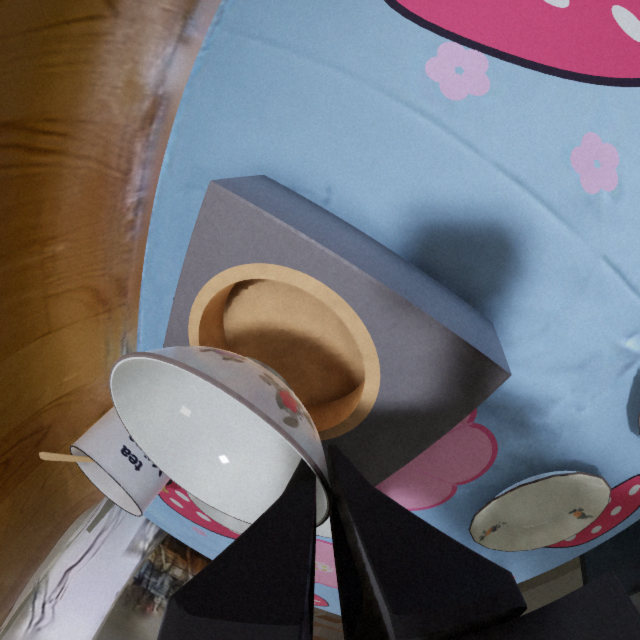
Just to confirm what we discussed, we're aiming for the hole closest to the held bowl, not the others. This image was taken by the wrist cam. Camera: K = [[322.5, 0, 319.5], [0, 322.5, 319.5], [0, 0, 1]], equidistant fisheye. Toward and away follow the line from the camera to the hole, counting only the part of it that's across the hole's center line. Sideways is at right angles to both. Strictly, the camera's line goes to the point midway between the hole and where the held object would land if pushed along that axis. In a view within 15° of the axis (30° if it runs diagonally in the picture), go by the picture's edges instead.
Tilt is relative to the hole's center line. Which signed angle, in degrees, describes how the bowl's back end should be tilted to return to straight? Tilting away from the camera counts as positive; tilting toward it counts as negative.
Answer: -4°
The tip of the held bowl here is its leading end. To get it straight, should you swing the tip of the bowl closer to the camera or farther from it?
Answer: farther
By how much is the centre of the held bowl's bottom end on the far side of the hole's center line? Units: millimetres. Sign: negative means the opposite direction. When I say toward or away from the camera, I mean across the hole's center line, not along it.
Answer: 7.1
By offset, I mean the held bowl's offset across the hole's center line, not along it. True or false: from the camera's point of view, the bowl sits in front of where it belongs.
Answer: False
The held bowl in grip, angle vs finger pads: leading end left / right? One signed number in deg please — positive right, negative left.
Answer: 21
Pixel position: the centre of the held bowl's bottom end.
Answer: (254, 395)
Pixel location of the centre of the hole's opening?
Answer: (273, 366)
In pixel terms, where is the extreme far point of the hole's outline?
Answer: (240, 410)
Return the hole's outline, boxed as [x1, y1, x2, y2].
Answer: [198, 278, 364, 432]
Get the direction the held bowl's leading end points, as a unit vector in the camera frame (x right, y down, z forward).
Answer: [0.32, -0.48, 0.81]
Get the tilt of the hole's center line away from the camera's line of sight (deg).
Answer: 43
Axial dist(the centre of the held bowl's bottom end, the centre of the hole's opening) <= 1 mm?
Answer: No
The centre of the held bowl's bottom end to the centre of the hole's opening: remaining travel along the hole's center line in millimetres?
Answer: 13.7 mm
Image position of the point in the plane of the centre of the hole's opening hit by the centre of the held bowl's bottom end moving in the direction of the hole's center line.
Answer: (267, 376)
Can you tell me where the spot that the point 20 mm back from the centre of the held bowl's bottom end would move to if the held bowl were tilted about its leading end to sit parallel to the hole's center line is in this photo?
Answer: (230, 427)
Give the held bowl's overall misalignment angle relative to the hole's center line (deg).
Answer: 4
